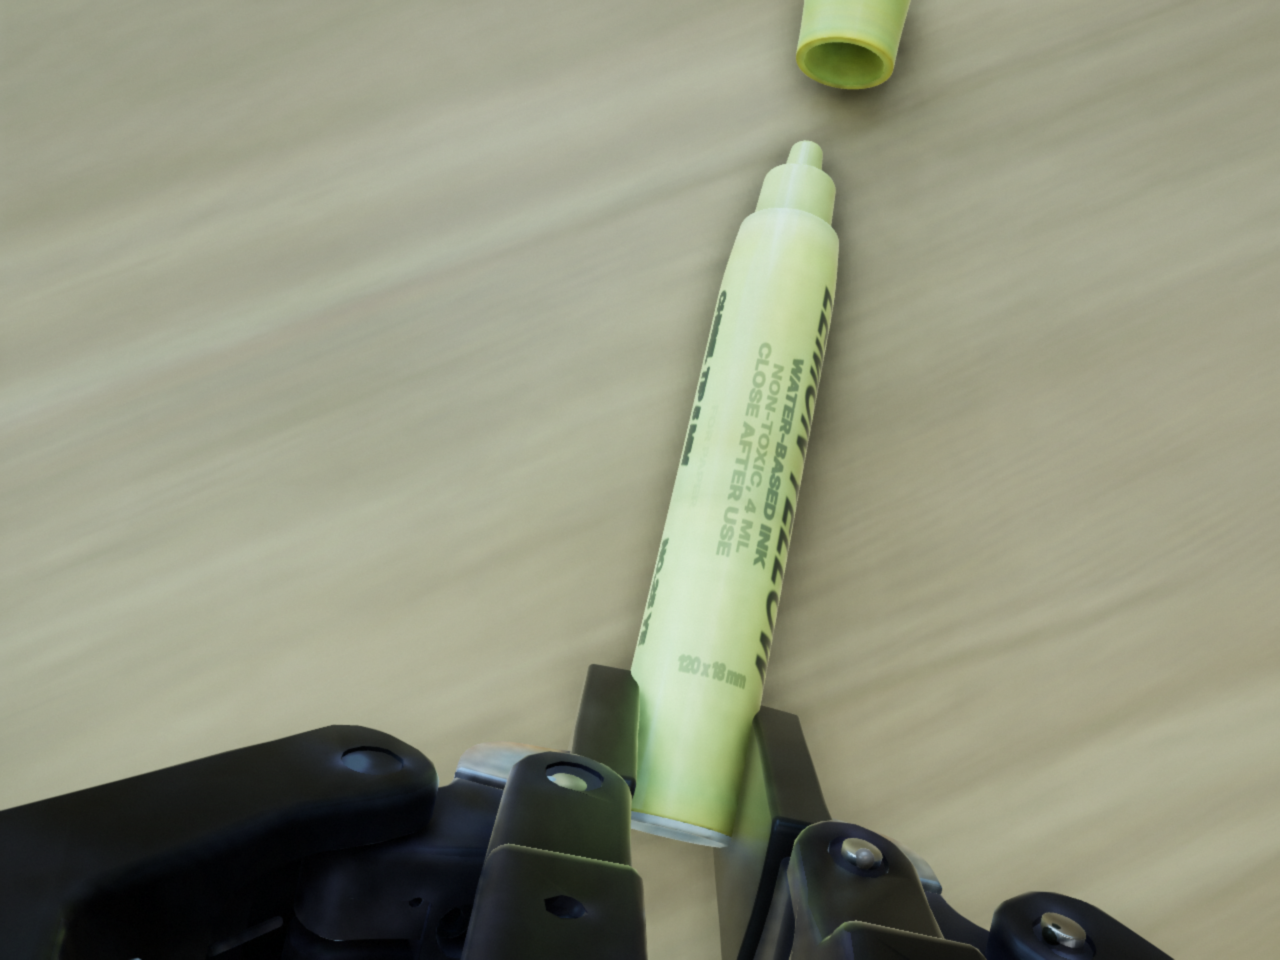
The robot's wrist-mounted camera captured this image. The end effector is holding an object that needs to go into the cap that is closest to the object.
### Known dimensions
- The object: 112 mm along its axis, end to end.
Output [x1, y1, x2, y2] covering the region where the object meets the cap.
[610, 0, 980, 370]
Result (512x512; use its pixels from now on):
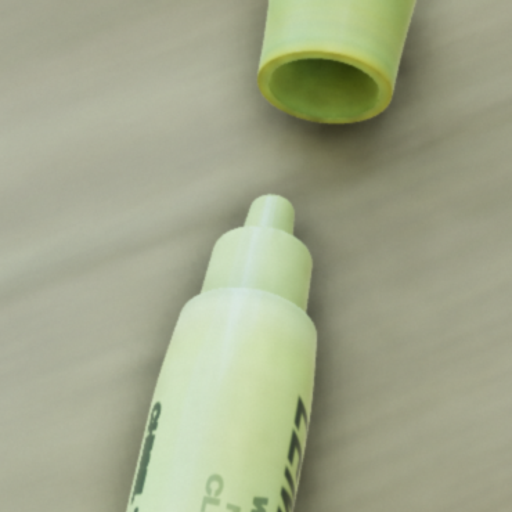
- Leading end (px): [275, 195]
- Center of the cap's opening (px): [323, 89]
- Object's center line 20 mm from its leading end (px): [246, 335]
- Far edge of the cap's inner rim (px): [317, 117]
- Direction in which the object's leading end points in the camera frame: [0.22, -0.91, 0.36]
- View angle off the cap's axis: 61°
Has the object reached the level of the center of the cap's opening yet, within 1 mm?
No
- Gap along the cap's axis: 0.0107 m
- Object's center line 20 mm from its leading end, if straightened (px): [244, 353]
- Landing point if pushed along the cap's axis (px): [291, 113]
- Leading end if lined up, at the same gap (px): [307, 174]
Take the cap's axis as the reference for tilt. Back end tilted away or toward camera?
toward
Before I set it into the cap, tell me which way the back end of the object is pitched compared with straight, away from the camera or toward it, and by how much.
Toward the camera by 13°
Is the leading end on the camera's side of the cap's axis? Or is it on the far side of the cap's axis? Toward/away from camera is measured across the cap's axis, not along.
Far side
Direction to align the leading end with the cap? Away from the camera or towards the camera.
Towards
